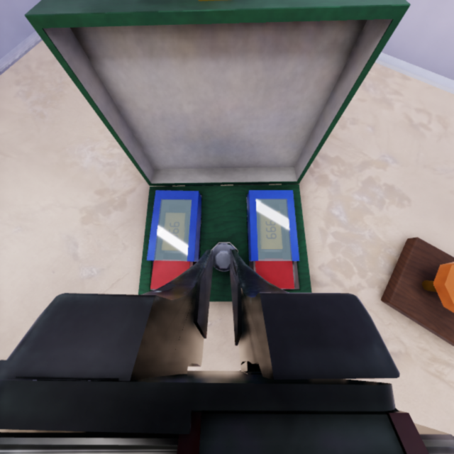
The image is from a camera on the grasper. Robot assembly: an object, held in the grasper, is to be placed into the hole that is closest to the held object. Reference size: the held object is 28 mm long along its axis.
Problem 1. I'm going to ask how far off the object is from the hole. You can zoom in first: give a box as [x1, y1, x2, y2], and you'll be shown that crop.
[170, 220, 270, 320]
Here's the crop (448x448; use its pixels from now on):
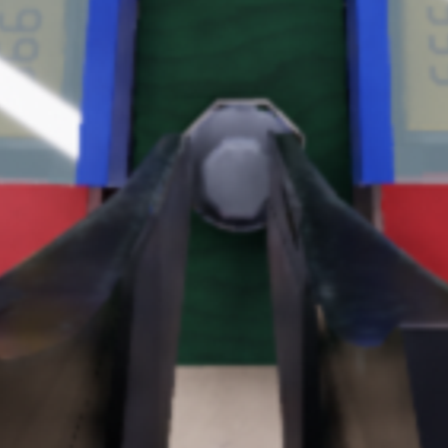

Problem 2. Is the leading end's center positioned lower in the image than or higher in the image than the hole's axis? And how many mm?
0 mm

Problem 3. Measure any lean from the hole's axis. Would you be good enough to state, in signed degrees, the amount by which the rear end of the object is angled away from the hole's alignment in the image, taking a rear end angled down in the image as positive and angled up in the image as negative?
+10°

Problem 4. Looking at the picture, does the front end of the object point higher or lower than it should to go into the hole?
higher

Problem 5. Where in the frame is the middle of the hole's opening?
(241, 162)

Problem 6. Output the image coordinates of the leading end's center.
(242, 161)

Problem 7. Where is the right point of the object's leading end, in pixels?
(299, 161)

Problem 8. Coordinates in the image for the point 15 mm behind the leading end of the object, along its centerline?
(240, 171)

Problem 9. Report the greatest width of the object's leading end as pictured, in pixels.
116

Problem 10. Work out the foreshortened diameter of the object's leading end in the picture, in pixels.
114

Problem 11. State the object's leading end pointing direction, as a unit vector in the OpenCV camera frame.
[0.01, 0.05, 1.00]

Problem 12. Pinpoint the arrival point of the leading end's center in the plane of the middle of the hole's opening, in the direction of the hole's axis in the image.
(242, 162)
